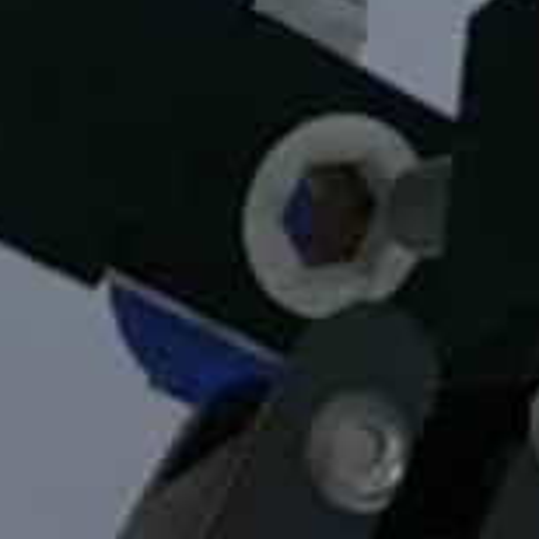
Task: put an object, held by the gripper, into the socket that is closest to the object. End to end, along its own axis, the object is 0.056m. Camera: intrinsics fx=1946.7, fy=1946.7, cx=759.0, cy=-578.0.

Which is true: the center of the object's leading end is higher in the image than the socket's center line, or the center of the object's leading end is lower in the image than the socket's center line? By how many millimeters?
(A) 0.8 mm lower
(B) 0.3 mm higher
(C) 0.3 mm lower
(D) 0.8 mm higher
D

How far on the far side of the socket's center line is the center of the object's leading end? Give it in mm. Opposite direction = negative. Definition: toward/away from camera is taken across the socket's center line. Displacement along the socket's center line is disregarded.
+3.1

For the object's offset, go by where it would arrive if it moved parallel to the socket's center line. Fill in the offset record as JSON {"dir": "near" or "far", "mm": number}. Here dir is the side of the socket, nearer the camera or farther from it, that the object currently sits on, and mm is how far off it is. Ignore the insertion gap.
{"dir": "far", "mm": 3.1}

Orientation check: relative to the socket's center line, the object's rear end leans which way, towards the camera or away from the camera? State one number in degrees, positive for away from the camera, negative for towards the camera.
+3
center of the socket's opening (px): (338, 214)
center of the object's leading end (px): (402, 211)
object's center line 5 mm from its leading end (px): (430, 207)
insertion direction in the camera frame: [-0.49, 0.29, 0.82]
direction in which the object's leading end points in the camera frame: [-0.54, 0.36, 0.76]
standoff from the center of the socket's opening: 4.9 mm
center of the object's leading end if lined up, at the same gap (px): (359, 217)
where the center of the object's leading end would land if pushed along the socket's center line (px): (380, 208)
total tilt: 6°
